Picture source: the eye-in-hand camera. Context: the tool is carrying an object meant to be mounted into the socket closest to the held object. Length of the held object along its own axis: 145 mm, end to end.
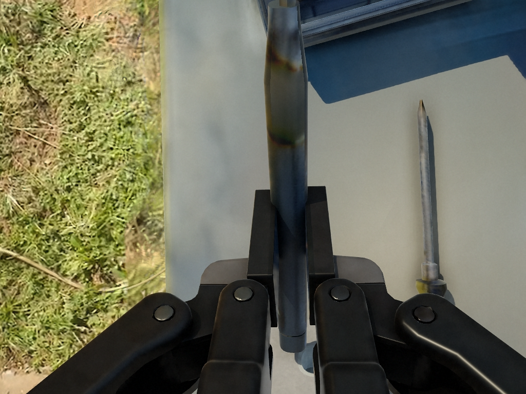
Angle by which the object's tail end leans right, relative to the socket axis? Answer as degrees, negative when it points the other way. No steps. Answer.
0
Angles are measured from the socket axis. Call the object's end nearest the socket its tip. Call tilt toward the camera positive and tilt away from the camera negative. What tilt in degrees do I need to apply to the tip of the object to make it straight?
+4°
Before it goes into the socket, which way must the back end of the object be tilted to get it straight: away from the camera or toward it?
The back end must be tilted 4° away from the camera.
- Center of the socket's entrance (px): (316, 360)
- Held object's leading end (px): (293, 342)
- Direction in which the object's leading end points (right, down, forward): [0.05, 0.79, 0.61]
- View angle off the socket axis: 37 deg
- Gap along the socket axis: 11.1 mm
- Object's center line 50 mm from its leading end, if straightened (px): (289, 245)
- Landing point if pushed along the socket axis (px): (293, 360)
